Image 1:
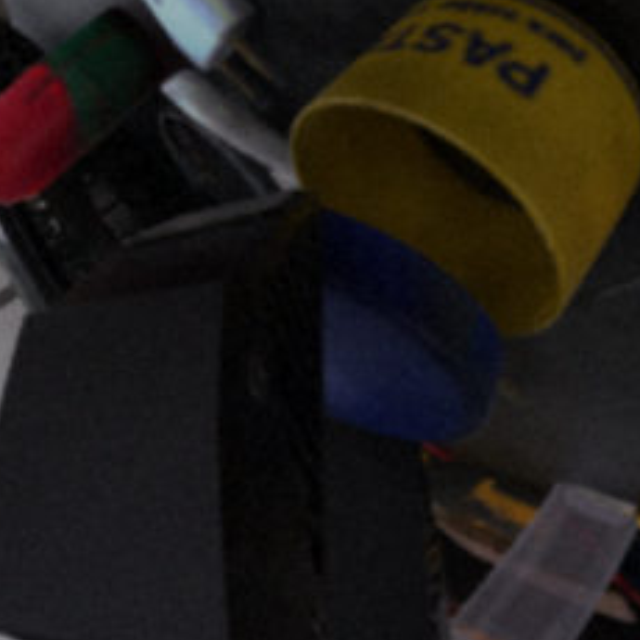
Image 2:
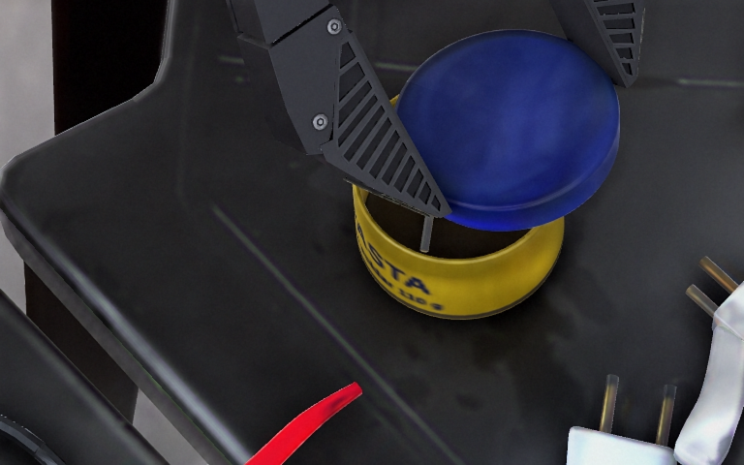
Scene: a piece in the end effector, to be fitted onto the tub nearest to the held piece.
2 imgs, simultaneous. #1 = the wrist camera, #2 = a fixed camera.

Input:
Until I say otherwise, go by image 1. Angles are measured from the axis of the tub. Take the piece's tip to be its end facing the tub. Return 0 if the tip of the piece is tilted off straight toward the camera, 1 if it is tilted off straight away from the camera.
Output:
1
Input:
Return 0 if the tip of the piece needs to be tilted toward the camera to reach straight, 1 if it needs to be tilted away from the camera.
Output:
0
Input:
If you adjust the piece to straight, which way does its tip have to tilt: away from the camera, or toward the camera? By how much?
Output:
Toward the camera, 7 degrees
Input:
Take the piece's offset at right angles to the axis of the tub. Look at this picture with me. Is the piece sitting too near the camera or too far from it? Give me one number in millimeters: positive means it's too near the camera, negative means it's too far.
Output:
-16.5 mm
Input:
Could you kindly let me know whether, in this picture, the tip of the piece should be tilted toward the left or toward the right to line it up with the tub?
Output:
The tip should be tilted toward the right.
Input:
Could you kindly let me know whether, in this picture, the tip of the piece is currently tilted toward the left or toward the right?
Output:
The tip is tilted toward the left.
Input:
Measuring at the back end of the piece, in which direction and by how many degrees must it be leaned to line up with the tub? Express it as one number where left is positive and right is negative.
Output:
+9°
